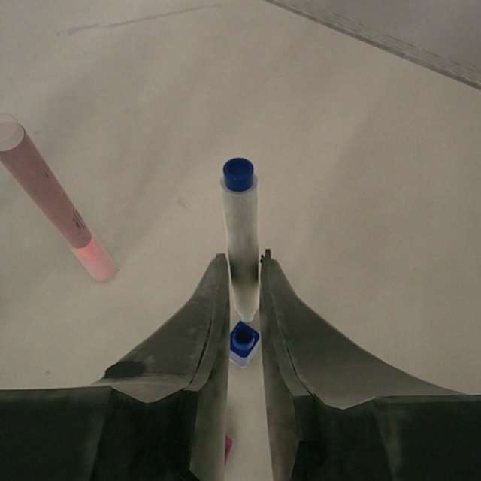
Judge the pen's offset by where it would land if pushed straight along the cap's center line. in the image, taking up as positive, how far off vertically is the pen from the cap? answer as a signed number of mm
+3.0 mm

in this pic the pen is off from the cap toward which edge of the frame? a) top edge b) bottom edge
a

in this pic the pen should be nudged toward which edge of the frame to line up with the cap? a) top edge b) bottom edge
b

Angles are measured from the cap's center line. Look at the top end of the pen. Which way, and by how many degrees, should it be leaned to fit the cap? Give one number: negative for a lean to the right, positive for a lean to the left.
-3°

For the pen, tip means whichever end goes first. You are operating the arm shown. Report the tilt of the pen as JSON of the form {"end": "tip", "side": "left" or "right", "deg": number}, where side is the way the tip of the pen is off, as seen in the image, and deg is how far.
{"end": "tip", "side": "right", "deg": 3}

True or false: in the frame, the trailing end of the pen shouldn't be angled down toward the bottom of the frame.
False

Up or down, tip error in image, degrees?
Down 10°

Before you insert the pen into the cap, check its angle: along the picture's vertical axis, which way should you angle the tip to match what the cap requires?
Up

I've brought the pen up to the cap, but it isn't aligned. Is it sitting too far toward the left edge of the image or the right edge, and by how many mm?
The right edge, 1.4 mm

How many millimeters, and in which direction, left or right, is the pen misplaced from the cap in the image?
1.4 mm, right
